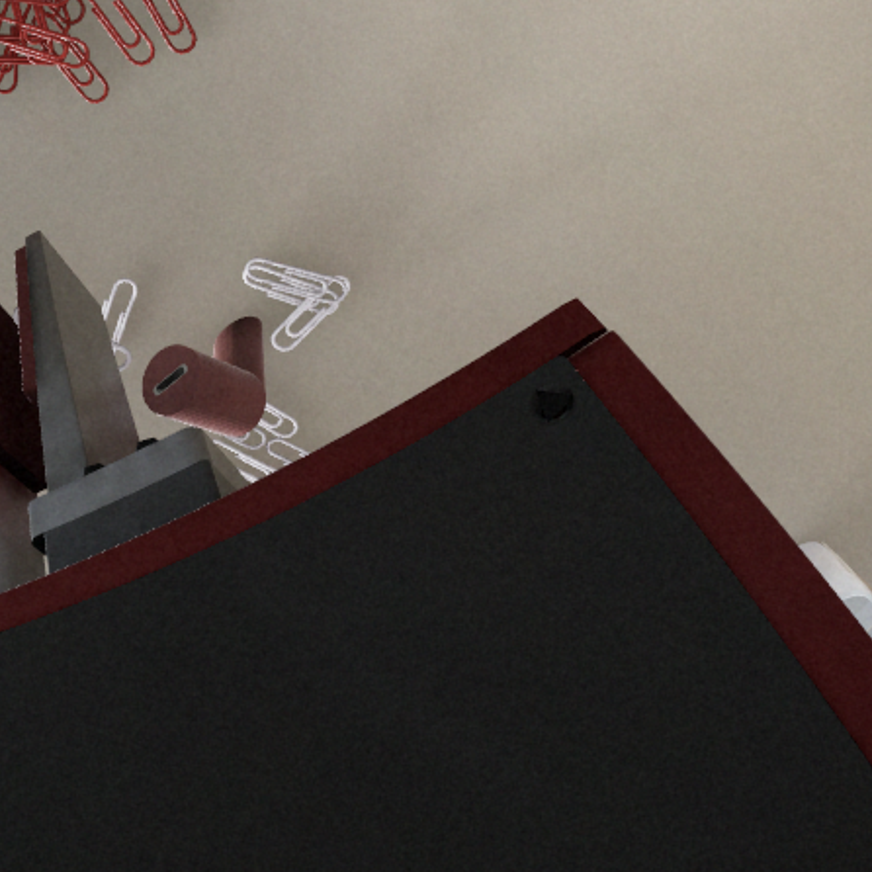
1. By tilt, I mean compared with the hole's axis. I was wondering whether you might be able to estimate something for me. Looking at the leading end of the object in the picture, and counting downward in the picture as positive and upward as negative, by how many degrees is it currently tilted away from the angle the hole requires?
+4°
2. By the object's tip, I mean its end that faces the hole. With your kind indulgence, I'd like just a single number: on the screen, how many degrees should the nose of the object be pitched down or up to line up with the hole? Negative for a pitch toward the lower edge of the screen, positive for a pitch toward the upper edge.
+4°
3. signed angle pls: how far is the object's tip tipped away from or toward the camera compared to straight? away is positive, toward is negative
-17°
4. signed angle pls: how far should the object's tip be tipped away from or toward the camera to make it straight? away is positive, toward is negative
+17°
